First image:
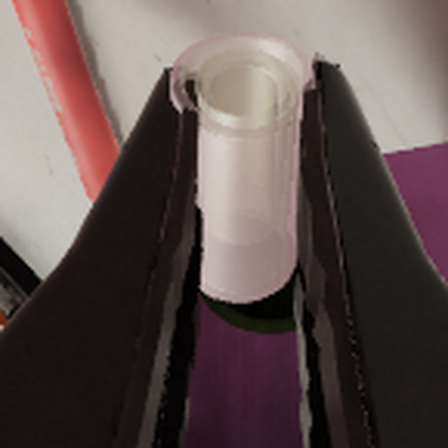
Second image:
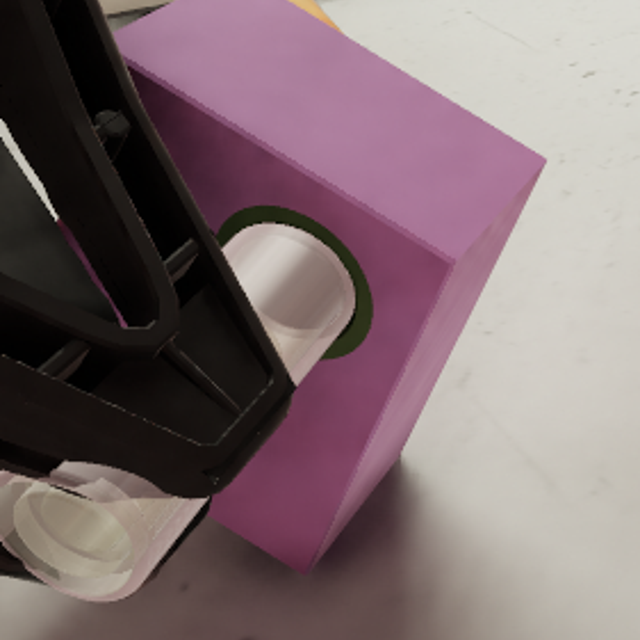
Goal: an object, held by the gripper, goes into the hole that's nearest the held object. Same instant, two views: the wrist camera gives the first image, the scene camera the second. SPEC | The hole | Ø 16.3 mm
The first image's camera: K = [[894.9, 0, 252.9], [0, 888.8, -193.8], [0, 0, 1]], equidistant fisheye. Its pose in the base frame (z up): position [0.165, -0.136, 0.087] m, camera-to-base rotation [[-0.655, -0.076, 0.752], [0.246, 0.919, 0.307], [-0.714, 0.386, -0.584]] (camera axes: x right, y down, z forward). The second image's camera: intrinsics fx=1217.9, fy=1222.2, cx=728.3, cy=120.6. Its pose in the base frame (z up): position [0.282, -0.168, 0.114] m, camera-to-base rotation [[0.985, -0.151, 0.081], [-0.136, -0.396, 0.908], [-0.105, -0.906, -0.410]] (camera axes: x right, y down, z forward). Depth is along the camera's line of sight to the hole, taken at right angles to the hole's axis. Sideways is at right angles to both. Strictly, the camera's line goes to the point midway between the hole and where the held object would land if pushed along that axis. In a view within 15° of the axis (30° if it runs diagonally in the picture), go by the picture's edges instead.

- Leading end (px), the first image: [239, 254]
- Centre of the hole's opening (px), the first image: [268, 266]
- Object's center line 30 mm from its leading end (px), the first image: [242, 118]
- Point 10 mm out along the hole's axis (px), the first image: [273, 235]
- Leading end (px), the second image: [290, 281]
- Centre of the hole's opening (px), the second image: [292, 284]
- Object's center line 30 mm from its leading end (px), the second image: [114, 481]
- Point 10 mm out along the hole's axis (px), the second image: [236, 335]
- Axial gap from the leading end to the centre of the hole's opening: 3.5 mm
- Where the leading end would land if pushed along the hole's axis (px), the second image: [308, 264]
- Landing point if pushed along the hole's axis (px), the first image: [238, 264]
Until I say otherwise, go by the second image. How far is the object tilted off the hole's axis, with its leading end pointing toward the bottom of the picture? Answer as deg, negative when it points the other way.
-5
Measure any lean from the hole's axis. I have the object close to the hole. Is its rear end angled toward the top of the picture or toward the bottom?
Bottom
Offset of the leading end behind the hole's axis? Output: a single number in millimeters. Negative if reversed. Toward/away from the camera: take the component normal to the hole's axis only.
-4.2
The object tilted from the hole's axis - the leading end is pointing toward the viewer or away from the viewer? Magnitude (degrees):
Away, 2 deg
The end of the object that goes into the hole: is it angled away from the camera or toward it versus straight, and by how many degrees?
Away from the camera, 2°
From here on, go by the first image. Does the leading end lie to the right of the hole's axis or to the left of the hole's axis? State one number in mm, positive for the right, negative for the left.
-4.2
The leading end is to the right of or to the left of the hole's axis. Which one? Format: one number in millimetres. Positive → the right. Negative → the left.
-4.2
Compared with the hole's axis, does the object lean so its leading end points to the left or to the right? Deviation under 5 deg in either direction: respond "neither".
neither
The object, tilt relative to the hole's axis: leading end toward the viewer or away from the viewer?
Toward
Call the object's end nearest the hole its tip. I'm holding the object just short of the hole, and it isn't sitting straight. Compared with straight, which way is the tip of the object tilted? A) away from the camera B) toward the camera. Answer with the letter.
B
